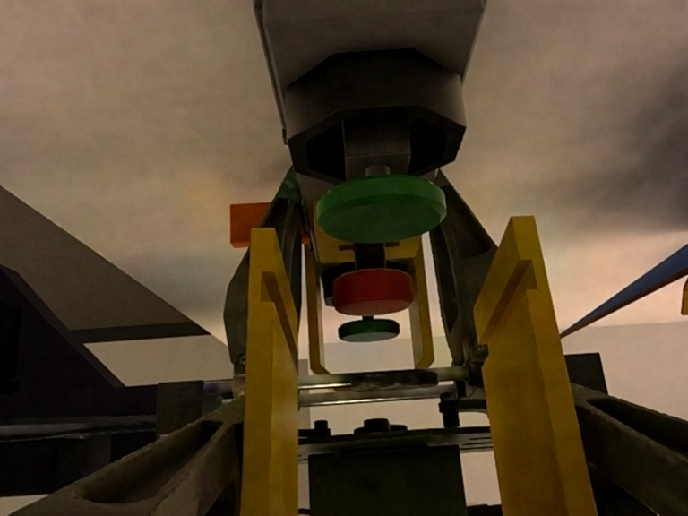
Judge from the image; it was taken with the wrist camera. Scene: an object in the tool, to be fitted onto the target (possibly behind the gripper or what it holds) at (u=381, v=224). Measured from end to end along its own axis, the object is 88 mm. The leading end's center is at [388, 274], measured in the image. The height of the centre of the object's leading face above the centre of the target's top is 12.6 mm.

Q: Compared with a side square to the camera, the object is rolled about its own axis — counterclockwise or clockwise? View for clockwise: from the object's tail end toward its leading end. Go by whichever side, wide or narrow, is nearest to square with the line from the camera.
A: clockwise
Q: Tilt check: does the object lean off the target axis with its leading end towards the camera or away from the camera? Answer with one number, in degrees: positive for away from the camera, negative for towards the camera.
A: +11
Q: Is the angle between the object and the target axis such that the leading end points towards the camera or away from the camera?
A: away
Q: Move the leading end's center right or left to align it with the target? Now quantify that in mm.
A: 0 mm
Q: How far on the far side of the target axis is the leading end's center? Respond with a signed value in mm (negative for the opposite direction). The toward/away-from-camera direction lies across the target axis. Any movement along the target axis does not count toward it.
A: 0
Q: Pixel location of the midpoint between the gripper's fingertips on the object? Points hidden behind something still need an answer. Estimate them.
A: [399, 426]
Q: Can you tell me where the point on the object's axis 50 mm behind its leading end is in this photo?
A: [405, 492]
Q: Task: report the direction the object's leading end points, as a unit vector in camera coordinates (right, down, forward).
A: [-0.04, -0.89, 0.46]
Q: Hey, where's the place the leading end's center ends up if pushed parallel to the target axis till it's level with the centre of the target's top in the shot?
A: [383, 225]
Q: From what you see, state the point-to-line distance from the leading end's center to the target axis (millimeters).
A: 1 mm
